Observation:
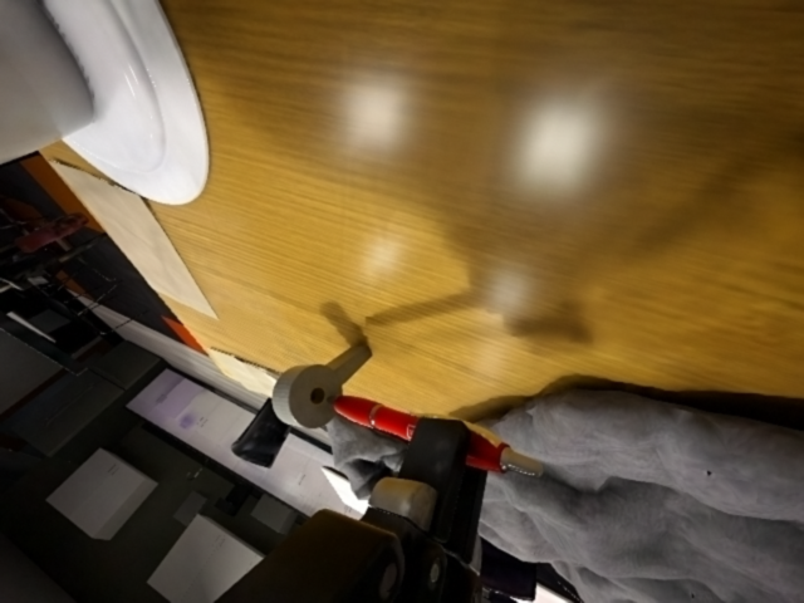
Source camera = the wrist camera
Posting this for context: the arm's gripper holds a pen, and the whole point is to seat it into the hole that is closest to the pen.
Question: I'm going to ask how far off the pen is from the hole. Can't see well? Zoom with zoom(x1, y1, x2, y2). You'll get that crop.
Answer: zoom(250, 350, 380, 480)
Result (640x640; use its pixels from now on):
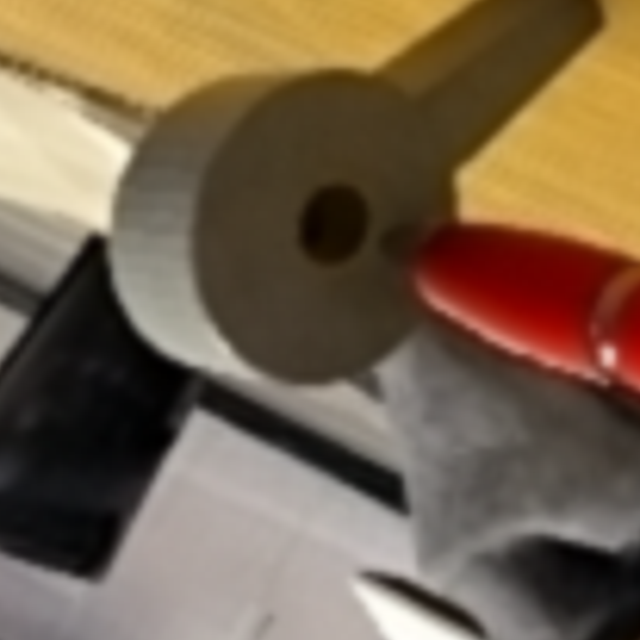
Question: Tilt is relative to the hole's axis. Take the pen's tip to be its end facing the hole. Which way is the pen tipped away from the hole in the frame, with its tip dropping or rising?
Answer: rising
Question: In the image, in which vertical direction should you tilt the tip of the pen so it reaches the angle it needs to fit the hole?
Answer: Down
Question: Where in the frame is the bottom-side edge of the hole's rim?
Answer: (328, 266)
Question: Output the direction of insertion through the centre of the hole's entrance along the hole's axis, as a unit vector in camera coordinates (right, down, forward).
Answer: [-0.73, 0.16, 0.66]
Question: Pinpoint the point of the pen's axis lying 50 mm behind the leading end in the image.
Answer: (626, 321)
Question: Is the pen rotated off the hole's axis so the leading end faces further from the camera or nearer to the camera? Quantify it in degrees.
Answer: Further, 3°
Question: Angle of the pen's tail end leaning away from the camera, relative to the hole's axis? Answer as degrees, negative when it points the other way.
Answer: -3
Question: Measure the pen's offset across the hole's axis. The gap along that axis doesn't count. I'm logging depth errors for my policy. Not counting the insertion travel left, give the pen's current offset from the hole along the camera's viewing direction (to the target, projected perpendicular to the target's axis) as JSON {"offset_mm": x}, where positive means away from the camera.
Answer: {"offset_mm": 2}
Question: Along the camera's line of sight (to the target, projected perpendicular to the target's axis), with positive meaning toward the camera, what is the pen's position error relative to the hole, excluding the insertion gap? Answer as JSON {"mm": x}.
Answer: {"mm": -2}
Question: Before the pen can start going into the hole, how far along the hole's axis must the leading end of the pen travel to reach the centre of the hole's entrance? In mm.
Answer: 12 mm
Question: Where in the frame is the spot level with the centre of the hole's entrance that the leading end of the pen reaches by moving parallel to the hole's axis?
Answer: (343, 238)
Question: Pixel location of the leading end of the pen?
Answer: (393, 243)
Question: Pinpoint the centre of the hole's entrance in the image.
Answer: (335, 224)
